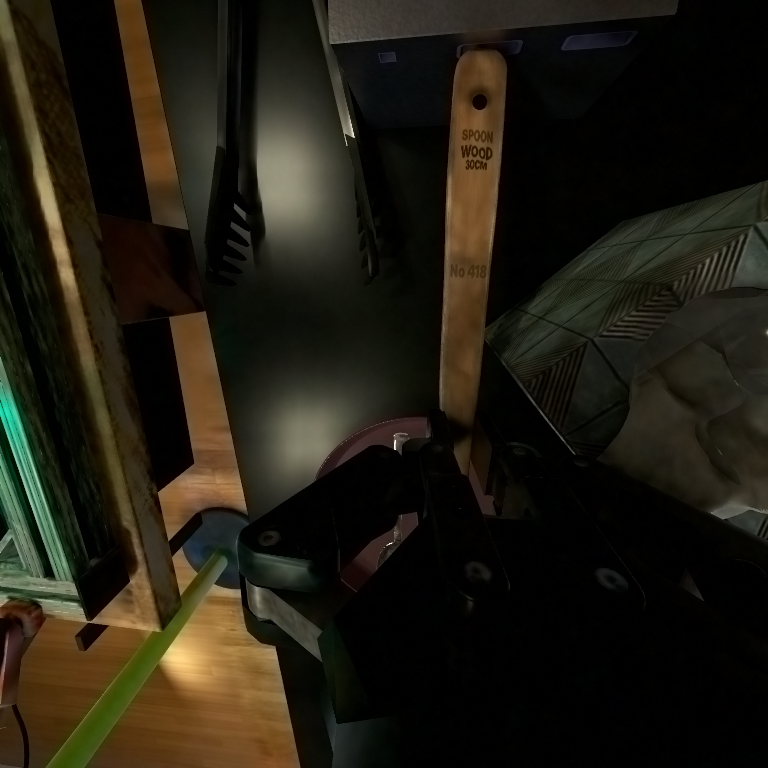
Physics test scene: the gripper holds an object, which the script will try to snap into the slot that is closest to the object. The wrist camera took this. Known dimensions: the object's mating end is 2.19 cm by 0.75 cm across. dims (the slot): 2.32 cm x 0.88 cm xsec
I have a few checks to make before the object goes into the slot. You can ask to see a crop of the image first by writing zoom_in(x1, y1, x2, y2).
zoom_in(360, 0, 640, 280)
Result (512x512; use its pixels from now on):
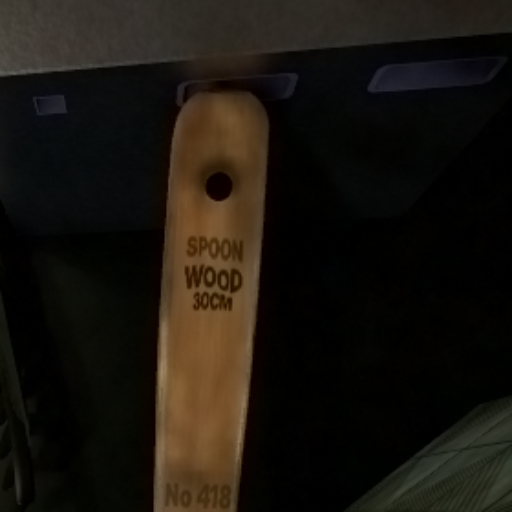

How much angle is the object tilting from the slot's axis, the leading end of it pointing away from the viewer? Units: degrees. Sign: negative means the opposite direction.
12

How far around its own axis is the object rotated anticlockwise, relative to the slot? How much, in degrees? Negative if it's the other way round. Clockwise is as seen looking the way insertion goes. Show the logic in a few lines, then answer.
Across its leading end, its midline runs from (193, 97) to (250, 98)
Matched to the slot, that would run from (193, 99) to (251, 95)
So it's rolled about 6° clockwise
Final answer: -6

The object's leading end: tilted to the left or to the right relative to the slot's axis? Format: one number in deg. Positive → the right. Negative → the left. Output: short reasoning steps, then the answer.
Leading end at (222, 97)
50 mm back along its center line: (207, 325)
If it were straight, that would be at (205, 341)
The difference has a component of 0.6 px to the right
At about 4.21 px/mm, that's 0.6 / 4.21 = 0.1 mm
Its rear end leans asin(0.1 / 50) = 0° that way
Final answer: 0

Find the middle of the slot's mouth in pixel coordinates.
(235, 90)

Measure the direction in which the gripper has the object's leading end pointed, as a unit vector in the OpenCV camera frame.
[0.05, -0.99, -0.09]

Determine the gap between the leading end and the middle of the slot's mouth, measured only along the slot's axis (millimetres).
1.1 mm

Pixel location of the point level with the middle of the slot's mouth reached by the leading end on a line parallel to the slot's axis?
(222, 92)

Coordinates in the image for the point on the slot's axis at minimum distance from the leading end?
(234, 96)
